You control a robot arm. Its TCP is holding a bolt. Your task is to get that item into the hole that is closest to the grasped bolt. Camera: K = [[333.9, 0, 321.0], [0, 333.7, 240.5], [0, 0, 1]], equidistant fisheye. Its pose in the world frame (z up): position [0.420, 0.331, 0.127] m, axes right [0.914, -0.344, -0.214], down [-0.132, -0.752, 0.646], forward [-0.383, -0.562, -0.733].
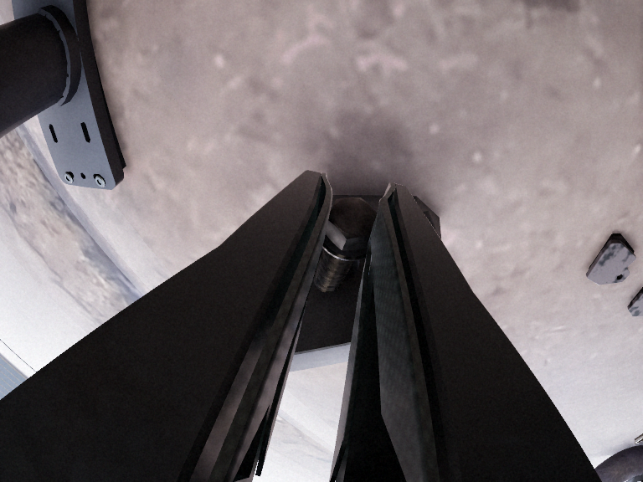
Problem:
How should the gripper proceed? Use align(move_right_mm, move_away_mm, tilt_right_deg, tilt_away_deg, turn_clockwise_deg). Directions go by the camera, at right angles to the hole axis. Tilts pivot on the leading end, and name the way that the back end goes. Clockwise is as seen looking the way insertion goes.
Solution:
align(3.6, 6.4, -14, 2, 0)
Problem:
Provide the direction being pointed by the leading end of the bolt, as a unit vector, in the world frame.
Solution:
[-0.53, -0.80, -0.27]
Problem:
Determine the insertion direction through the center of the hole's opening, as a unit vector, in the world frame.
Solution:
[-0.32, -0.90, -0.31]
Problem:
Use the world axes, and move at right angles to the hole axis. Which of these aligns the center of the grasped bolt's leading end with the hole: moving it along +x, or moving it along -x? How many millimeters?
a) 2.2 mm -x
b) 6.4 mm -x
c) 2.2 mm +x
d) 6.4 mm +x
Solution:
c
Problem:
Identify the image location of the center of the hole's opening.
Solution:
[337, 262]
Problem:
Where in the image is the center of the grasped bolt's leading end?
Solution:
[327, 280]
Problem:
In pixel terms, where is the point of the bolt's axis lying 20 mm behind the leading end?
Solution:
[341, 247]
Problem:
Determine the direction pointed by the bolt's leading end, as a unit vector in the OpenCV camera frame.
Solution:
[-0.15, 0.50, 0.85]
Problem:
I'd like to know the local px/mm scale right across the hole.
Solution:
3.2
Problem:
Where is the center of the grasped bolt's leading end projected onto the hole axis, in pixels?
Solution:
[337, 259]
